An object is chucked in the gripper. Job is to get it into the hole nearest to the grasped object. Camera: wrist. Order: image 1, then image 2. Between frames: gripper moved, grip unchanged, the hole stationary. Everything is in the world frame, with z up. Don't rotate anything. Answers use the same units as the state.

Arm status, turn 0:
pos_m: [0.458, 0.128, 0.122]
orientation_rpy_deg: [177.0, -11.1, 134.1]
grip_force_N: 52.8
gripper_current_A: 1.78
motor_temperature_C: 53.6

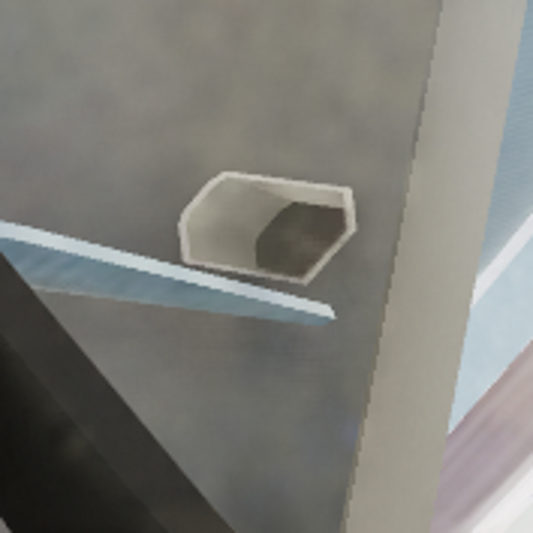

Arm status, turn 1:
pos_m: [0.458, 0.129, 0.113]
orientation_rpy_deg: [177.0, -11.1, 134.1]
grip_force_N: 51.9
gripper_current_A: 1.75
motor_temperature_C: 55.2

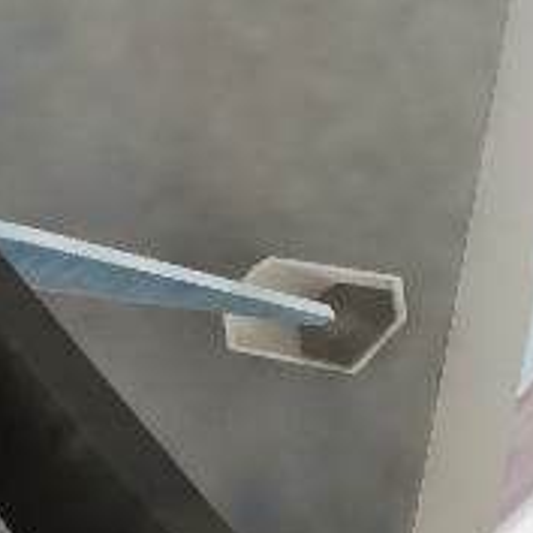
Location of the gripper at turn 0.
[0.458, 0.128, 0.122]
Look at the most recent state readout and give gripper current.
1.75 A
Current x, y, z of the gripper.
[0.458, 0.129, 0.113]
